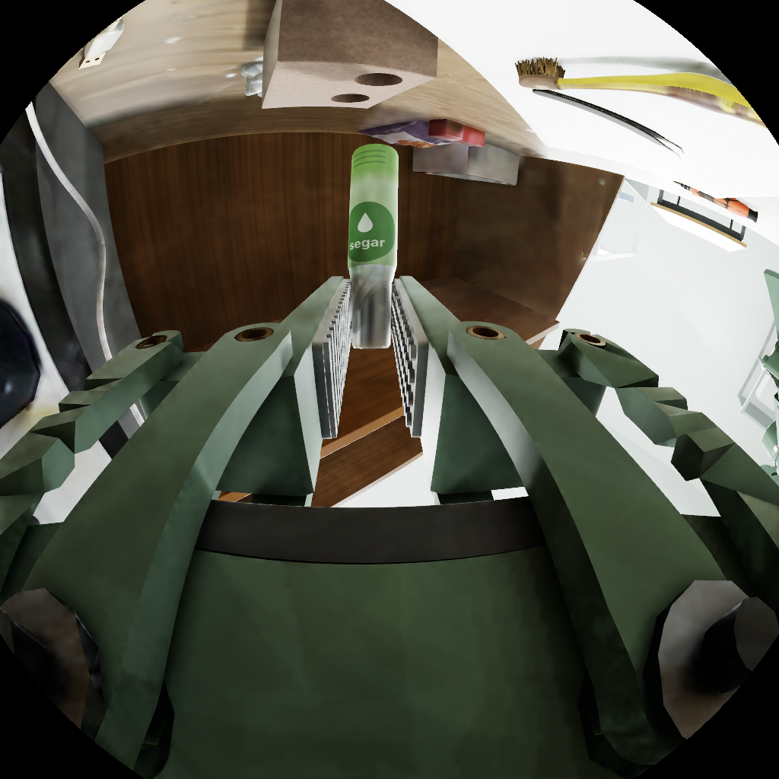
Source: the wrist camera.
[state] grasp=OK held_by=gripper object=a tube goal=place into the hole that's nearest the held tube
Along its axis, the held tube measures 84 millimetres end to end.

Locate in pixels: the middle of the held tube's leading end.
(375, 153)
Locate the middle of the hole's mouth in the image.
(378, 79)
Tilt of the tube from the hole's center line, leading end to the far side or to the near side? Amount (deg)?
Far side, 26.5°
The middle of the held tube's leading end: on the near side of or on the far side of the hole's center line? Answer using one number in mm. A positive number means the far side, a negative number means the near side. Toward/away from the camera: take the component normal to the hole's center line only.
-8.8
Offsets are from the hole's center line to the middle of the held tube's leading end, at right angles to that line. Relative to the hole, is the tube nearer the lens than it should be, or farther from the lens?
Nearer
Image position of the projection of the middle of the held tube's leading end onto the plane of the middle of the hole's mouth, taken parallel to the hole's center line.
(377, 74)
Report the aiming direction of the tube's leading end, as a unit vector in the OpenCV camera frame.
[0.00, -0.98, -0.19]
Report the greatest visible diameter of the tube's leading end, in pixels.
45 px
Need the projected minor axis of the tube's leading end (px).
22 px
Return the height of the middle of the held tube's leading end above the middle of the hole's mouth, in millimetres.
38.3 mm
